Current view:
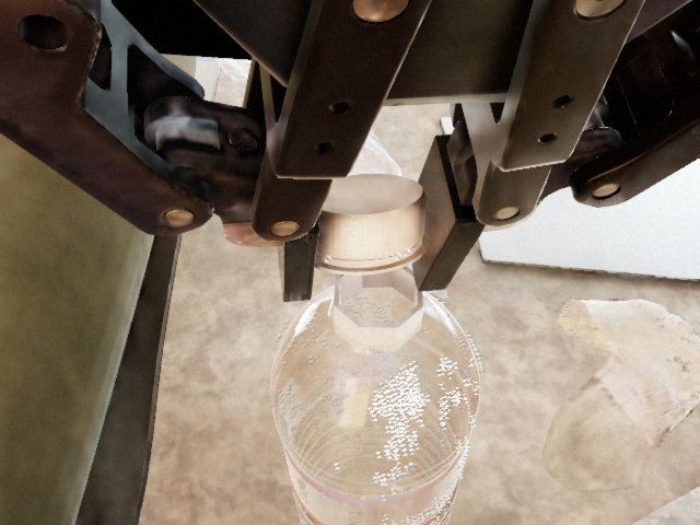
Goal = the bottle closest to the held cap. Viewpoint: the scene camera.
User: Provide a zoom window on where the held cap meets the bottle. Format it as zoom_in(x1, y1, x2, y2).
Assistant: zoom_in(230, 170, 500, 440)
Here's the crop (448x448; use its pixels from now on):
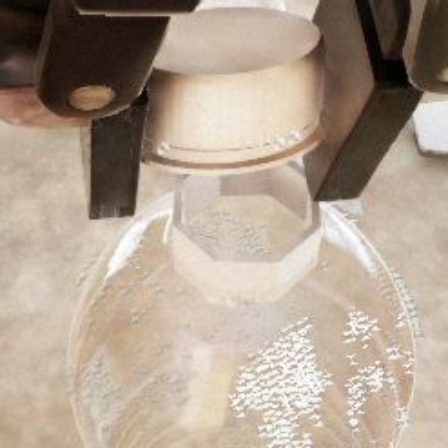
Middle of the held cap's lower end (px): x=224, y=128
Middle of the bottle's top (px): x=246, y=201
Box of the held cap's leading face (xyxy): [120, 87, 329, 176]
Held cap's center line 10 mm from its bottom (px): x=220, y=64
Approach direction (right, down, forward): [0.01, 0.64, 0.77]
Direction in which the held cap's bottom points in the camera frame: [0.06, 0.89, 0.45]
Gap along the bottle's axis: 18.7 mm
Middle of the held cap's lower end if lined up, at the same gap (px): x=250, y=123
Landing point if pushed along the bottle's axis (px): x=223, y=206
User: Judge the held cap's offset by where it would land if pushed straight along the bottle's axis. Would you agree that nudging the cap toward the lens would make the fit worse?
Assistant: Yes
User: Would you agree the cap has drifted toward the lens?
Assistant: Yes
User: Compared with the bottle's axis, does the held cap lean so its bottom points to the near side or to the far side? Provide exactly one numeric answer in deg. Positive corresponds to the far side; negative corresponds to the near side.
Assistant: -23
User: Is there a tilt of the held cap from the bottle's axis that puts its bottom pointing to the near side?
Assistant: Yes
